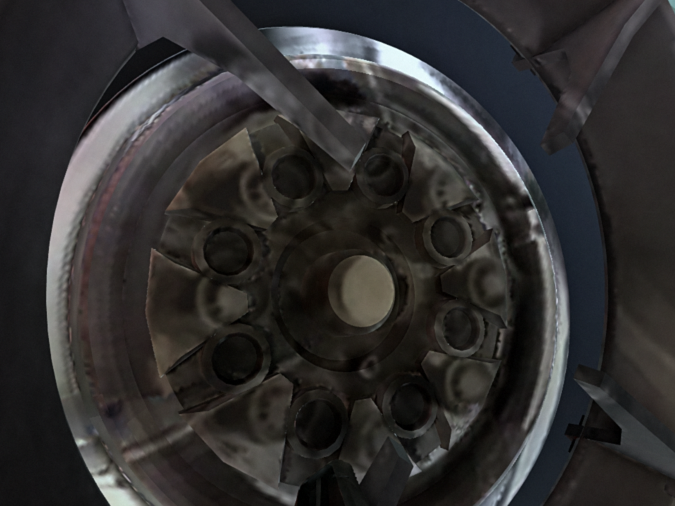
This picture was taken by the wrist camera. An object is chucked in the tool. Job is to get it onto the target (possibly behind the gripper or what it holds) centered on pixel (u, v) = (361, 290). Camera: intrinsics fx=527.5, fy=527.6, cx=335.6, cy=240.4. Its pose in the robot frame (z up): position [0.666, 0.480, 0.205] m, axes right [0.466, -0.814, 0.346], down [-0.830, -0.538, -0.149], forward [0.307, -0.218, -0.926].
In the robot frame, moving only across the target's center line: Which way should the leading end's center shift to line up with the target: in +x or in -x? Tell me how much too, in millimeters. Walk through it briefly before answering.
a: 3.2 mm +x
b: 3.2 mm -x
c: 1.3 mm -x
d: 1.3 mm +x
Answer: Move down in the image ≈ 2.4 mm, along [-0.76, -0.64, 0.00]
Move away from the camera ≈ -2.1 mm, along [0.64, -0.76, 0.00]
x: 2.4 × -0.76 + -2.1 × 0.64 = -3.2 mm
Answer: b

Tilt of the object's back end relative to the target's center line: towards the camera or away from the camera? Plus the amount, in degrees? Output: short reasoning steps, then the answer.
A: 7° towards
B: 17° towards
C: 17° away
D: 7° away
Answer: Leading end at [388, 279]
50 mm back along its center line: [501, 279]
If it were straight, that would be at [478, 262]
The difference has a component of 21.5 px away from the camera
At about 3.36 px/mm, that's 21.5 / 3.36 = 6.4 mm
Its back end leans asin(6.4 / 50) = 7° that way, so its leading end points towards the camera
Answer: D

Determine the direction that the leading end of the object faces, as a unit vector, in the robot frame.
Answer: [0.00, 0.16, -0.99]

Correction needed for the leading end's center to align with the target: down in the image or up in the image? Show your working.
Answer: Leading end at [388, 279], target at [361, 290]
Gap along the axis ≈ 19.0 mm
Pushed straight on, it lands at [365, 283]
Its miss has a component of 6.7 px up in the image
Scale that way ≈ 2.76 px/mm
Offset = 6.7 / 2.76 = 2.4 mm
Answer: down

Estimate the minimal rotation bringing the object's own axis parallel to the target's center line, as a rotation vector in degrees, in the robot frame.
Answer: [-9, 0, 0]

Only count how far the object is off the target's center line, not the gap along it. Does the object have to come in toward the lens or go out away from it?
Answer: in

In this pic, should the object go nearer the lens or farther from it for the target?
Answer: Nearer
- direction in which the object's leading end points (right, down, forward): [-0.48, 0.06, 0.88]
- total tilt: 9°
